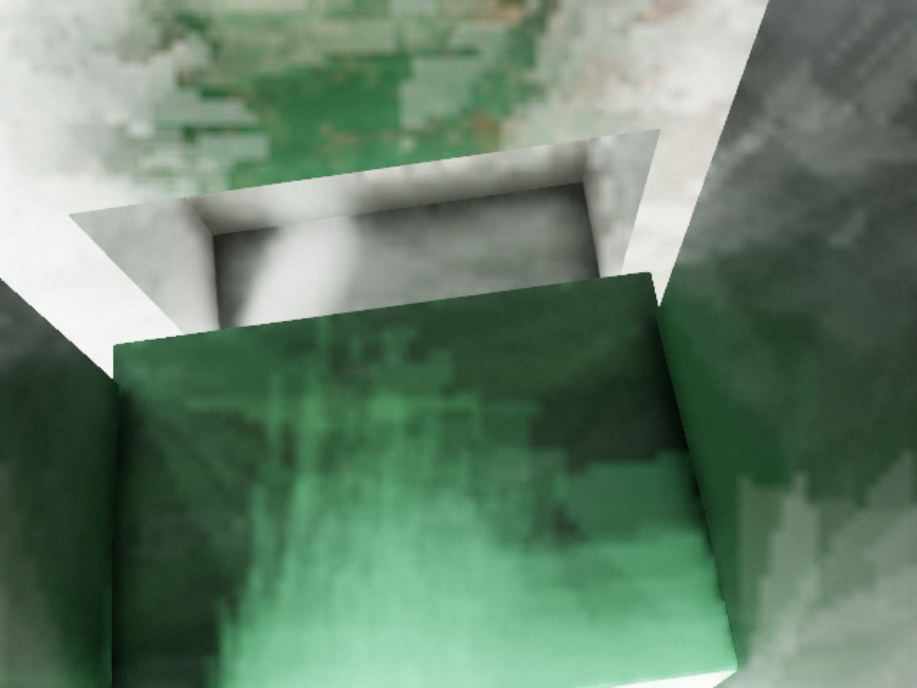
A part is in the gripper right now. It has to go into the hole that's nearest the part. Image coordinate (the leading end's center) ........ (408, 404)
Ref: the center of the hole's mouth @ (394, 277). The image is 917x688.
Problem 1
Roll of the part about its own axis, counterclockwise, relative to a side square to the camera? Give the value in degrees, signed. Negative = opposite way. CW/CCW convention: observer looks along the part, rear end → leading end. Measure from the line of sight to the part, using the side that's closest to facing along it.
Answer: +3
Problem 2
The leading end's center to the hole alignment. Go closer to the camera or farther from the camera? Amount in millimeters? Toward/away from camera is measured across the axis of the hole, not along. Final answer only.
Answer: 0.2 mm farther
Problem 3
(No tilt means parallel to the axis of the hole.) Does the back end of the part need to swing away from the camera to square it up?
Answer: Yes
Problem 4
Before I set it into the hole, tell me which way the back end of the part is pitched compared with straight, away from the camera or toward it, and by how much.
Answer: Toward the camera by 7°
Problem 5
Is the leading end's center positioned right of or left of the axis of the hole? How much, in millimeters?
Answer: 0.2 mm left
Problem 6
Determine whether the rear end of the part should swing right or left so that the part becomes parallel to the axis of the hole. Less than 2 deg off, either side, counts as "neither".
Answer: neither
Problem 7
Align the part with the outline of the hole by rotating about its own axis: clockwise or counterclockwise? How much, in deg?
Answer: 0 deg
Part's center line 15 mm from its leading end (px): (428, 582)
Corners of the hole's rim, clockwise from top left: (66, 214), (661, 128), (608, 318), (222, 373)
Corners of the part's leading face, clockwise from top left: (111, 342), (651, 269), (610, 446), (243, 496)
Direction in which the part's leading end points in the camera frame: [-0.12, -0.91, 0.40]
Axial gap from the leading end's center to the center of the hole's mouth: 11.5 mm
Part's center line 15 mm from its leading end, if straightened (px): (431, 586)
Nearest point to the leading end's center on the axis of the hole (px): (411, 404)
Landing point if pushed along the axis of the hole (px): (392, 276)
